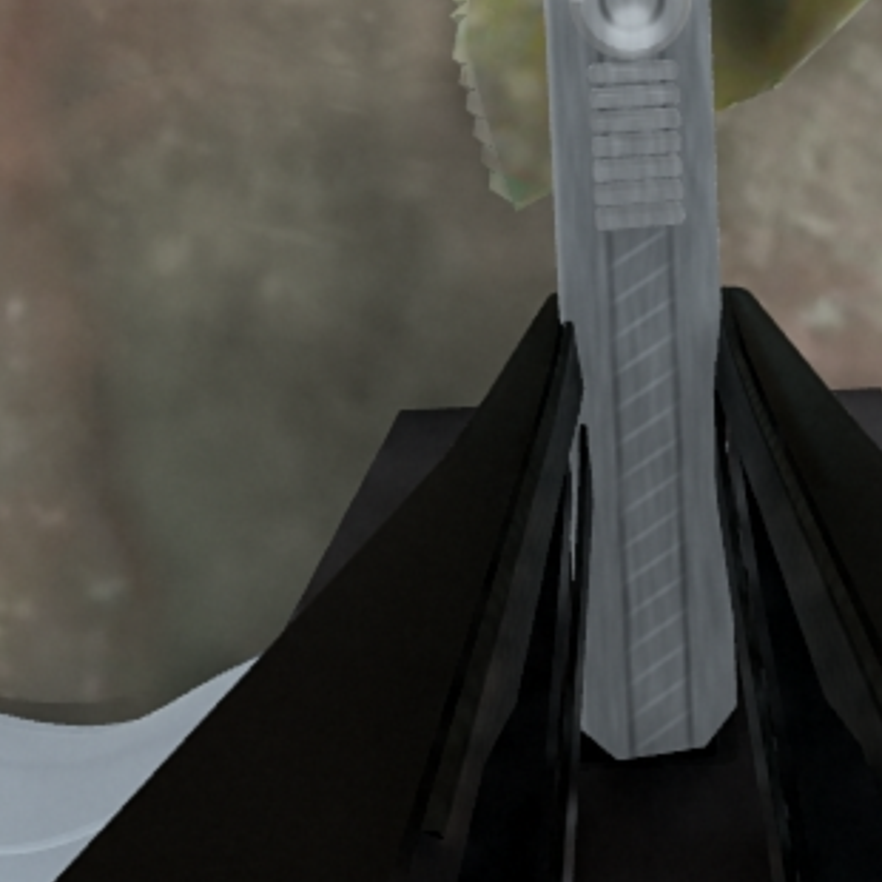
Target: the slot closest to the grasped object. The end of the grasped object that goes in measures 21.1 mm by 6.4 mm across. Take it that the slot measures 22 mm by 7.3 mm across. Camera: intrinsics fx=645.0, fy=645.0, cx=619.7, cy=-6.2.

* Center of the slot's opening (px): [637, 727]
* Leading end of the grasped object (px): [658, 731]
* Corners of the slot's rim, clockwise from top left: [560, 700], [713, 694], [721, 756], [554, 763]
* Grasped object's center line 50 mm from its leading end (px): [644, 373]
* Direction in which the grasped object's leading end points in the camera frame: [0.04, 1.00, 0.04]
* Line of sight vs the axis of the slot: 40 degrees
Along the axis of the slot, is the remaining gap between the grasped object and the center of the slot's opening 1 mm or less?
Yes
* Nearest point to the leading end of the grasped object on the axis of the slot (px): [636, 723]
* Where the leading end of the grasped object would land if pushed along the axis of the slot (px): [658, 735]
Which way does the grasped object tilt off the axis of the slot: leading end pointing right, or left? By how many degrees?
Left, 1 degree
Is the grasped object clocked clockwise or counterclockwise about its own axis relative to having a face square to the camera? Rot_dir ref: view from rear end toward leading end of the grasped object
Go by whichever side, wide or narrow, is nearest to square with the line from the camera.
Counterclockwise
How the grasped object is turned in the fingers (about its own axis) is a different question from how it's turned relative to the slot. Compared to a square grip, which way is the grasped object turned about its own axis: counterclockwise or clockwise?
Counterclockwise
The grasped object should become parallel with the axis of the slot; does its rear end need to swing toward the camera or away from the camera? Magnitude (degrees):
Away, 1 degree
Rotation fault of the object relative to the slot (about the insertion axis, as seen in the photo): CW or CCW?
CCW
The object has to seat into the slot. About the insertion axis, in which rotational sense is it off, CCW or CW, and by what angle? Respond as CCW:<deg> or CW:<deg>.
CCW:6
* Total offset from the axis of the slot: 3.1 mm
